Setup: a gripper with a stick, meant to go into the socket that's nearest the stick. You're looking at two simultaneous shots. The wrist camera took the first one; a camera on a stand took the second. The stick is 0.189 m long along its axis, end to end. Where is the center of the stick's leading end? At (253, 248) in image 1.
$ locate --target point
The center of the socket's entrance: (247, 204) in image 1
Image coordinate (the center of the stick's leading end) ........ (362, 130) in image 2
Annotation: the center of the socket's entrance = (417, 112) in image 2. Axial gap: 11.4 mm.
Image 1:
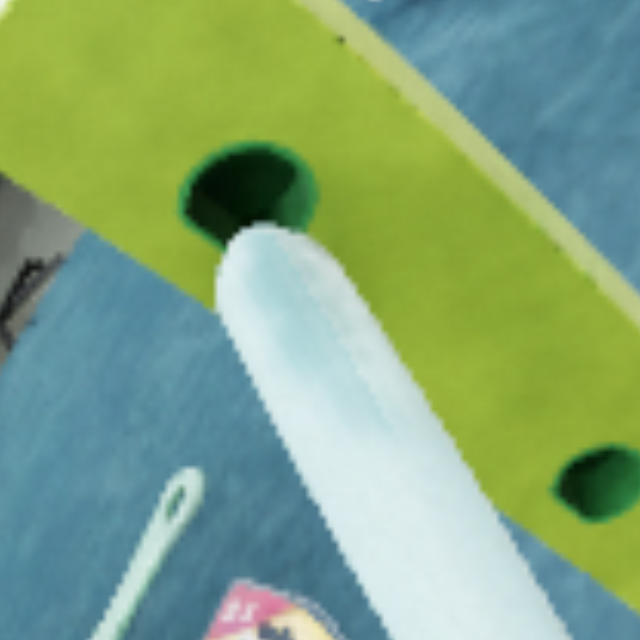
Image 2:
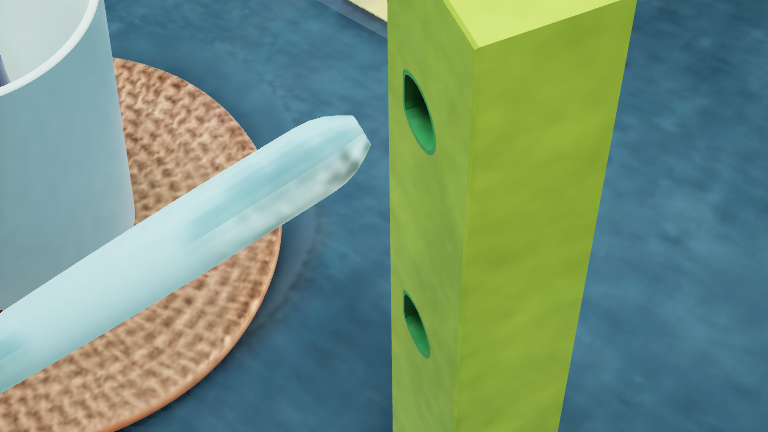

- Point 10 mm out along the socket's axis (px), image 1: (253, 240)
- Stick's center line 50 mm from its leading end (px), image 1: (438, 572)
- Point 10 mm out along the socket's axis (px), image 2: (369, 128)
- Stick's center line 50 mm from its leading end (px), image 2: (141, 266)
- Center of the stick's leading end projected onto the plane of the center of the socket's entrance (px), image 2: (416, 111)
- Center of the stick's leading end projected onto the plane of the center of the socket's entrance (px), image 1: (246, 207)
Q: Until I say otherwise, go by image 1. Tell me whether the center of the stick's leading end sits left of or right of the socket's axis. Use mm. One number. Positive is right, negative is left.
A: -0.1
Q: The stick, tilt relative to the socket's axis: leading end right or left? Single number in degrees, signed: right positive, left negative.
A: -13
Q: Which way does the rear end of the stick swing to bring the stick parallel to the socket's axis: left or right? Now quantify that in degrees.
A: Left, 13°
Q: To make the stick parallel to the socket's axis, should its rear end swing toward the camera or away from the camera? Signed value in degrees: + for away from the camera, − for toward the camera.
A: -15
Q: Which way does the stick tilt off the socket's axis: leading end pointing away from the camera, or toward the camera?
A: Toward
